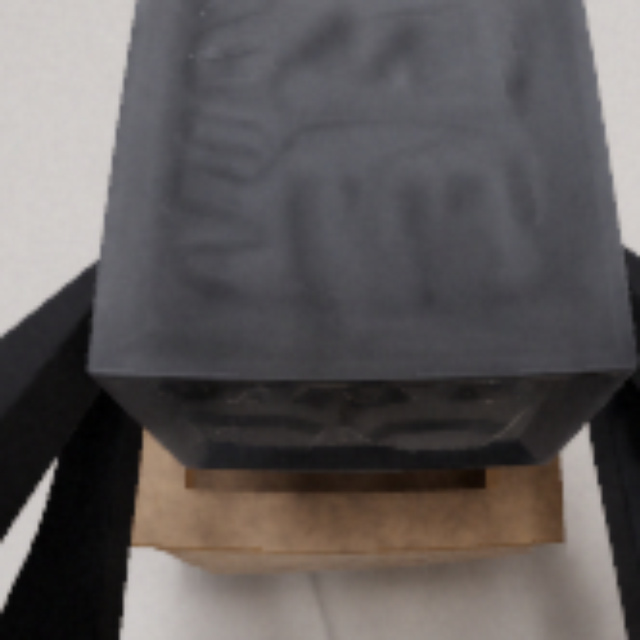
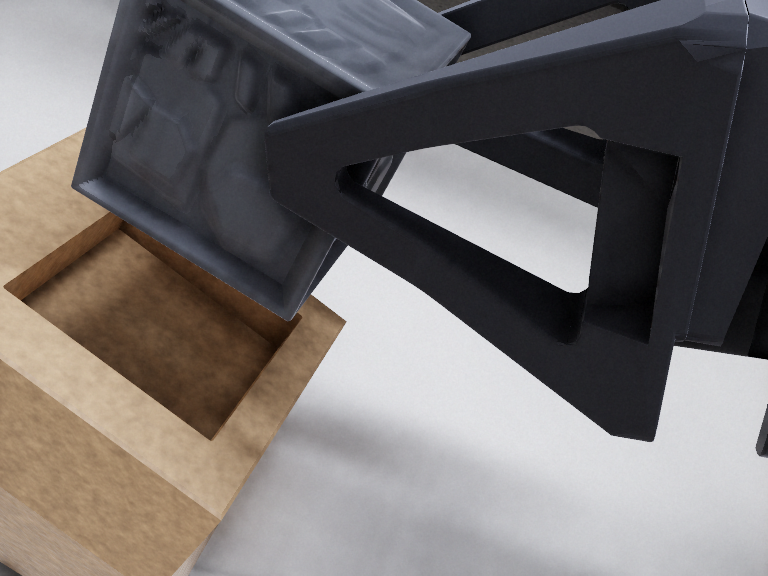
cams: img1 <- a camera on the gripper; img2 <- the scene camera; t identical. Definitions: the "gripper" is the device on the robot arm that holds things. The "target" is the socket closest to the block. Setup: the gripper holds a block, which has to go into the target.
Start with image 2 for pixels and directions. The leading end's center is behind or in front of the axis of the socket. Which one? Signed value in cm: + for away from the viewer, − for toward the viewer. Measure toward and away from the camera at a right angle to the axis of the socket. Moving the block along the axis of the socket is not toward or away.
0.3

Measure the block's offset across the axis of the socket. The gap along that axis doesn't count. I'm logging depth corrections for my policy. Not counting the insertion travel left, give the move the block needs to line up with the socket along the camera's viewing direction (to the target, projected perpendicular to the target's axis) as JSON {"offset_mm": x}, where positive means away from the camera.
{"offset_mm": -3}

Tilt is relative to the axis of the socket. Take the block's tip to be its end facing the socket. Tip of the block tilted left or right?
Right

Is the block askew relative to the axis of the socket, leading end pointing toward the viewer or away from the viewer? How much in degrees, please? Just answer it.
2° away

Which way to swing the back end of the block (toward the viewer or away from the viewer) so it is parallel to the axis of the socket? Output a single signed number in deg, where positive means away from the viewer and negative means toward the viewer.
2

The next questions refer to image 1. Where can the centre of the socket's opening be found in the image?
[341, 341]

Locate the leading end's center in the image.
[364, 302]

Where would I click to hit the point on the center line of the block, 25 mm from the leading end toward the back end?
[362, 239]

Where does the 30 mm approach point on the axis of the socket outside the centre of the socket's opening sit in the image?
[346, 310]

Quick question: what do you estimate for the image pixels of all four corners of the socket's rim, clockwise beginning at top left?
[194, 194], [484, 196], [500, 488], [184, 489]

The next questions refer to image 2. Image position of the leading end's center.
[237, 202]

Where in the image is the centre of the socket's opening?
[171, 303]

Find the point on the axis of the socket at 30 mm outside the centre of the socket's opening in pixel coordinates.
[224, 222]

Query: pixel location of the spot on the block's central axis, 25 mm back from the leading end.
[274, 115]

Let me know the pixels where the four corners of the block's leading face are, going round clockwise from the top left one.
[68, 187], [196, 105], [372, 213], [288, 323]

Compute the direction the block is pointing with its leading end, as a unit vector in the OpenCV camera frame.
[-0.42, 0.69, 0.59]

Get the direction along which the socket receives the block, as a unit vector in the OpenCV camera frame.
[-0.55, 0.64, 0.53]

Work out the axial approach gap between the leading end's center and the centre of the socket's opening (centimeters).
3.5

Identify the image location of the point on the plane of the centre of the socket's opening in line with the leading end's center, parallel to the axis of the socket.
[175, 297]

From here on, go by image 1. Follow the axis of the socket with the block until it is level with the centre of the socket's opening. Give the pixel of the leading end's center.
[355, 339]
